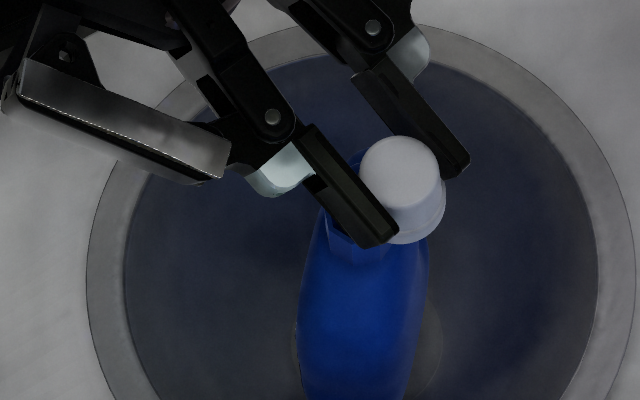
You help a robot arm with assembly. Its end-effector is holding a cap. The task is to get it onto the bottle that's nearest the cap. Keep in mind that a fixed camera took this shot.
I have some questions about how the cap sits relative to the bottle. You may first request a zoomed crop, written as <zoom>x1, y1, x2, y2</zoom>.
<zoom>250, 90, 500, 340</zoom>
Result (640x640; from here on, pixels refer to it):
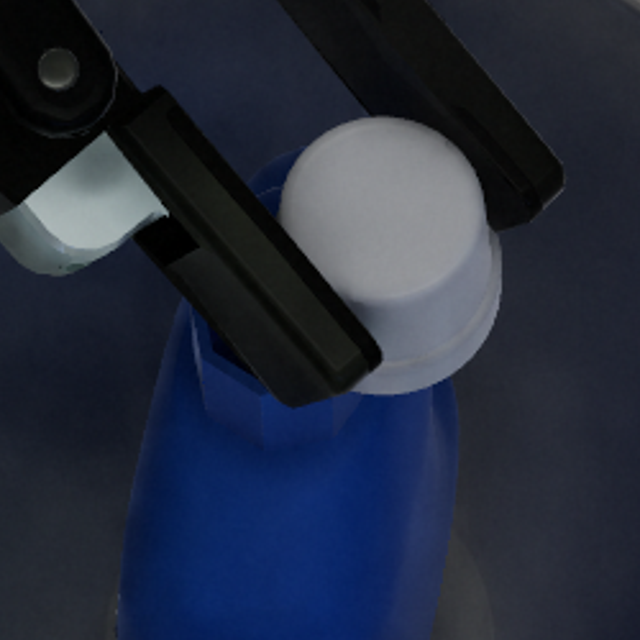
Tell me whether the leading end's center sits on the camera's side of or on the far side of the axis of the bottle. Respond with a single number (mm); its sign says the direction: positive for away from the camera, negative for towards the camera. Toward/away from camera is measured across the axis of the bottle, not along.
-0.4
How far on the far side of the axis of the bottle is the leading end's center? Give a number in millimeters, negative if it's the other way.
-0.4
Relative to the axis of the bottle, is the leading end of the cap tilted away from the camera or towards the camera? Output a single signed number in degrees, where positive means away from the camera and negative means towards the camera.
0
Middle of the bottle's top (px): (280, 309)
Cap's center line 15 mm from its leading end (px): (382, 235)
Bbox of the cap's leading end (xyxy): [265, 177, 500, 396]
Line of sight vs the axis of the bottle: 21°
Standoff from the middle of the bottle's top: 6.8 mm
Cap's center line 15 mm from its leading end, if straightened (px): (382, 233)
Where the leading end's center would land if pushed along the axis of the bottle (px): (383, 308)
